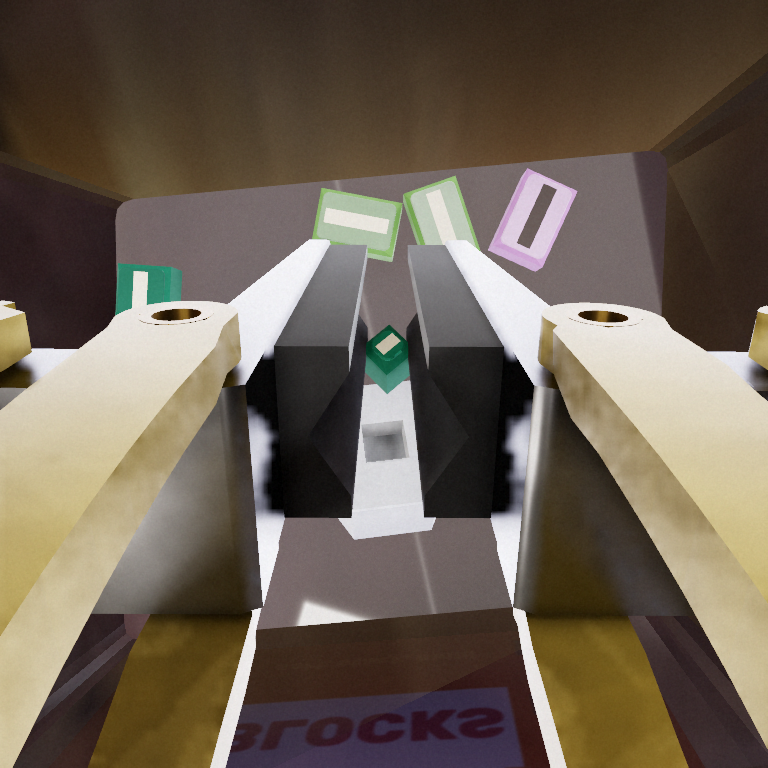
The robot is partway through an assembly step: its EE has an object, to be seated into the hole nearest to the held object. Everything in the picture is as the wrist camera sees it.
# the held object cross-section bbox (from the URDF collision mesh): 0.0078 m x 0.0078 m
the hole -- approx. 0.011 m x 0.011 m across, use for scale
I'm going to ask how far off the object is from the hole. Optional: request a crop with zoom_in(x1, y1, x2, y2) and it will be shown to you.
zoom_in(280, 270, 520, 510)
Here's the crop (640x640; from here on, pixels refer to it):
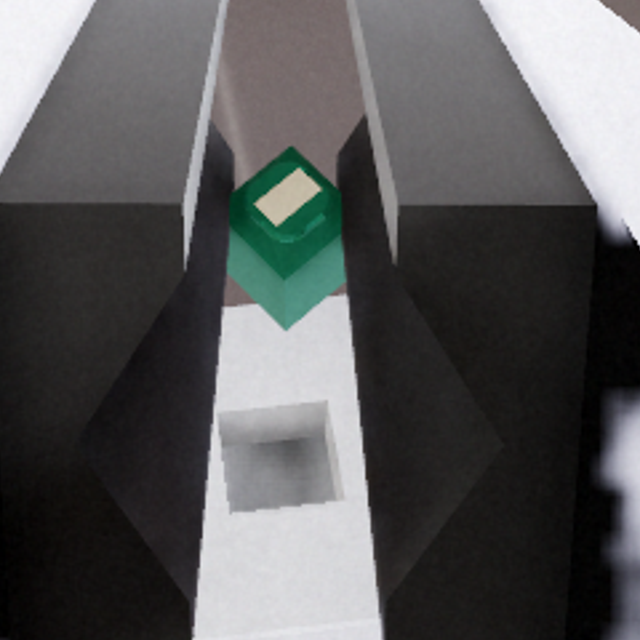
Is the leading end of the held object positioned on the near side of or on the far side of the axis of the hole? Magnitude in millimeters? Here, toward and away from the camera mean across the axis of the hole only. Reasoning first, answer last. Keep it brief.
Leading end at [288, 266], hole at [279, 455]
Gap along the axis ≈ 34.1 mm
Pushed straight in, it lands at [283, 471]
Its miss has a component of 15.7 px to the near side
Scale that way ≈ 9.29 px/mm
Offset = 15.7 / 9.29 = 1.7 mm
Final answer: near side, 1.7 mm
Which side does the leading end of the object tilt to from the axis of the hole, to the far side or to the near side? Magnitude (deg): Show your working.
If it were straight, the object would be seen about 35° from end-on
It's seen about 25° from end-on
Its back end leans 35 - 25 = 10° to the near side, so its leading end points to the far side
Final answer: far side, 10°
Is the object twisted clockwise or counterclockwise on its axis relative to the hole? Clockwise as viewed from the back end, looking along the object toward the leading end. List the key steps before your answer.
Across its leading end, its midline runs from [251, 297] to [325, 235]
Matched to the hole, that would run from [239, 272] to [338, 260]
So it's rolled about 35° counterclockwise
Final answer: counterclockwise
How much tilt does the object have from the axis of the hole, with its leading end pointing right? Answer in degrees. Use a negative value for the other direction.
+1
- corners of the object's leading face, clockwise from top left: [218, 263], [292, 203], [360, 269], [285, 332]
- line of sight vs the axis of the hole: 28°
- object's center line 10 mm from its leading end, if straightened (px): [291, 188]
